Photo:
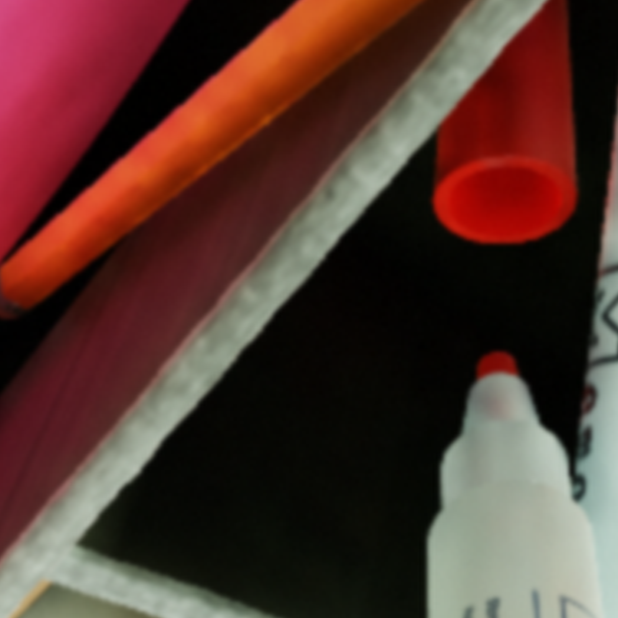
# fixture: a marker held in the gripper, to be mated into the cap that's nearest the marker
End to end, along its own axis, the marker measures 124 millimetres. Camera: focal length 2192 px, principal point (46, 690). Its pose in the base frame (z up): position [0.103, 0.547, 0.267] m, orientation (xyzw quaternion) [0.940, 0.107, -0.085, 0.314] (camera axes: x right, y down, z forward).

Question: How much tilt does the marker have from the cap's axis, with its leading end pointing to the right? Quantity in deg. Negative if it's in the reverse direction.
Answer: -3
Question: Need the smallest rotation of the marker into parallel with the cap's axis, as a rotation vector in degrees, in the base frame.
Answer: [22, 3, -3]
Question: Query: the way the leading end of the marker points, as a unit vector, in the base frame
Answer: [-0.14, 0.11, -0.98]
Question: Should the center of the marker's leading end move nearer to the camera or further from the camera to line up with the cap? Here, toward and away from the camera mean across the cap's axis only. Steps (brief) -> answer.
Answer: Leading end at (496, 363), cap at (504, 202)
Gap along the axis ≈ 23.0 mm
Pushed straight in, it lands at (499, 181)
Its miss has a component of 20.4 px nearer to the camera
Scale that way ≈ 5.82 px/mm
Offset = 20.4 / 5.82 = 3.5 mm
Answer: Further
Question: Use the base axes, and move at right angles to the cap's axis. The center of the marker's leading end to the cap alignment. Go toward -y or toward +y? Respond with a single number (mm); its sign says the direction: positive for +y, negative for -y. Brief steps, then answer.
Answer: Move to the right ≈ 0.6 mm, along [0.97, 0.26, -0.06]
Move further from the camera ≈ 3.5 mm, along [0.19, -0.85, -0.50]
y: 0.6 × 0.26 + 3.5 × -0.85 = -2.8 mm
Answer: -2.8
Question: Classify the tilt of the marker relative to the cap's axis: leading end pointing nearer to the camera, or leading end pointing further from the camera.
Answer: Further
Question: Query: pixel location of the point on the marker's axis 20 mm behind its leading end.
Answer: (505, 482)
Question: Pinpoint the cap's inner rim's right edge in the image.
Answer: (562, 200)
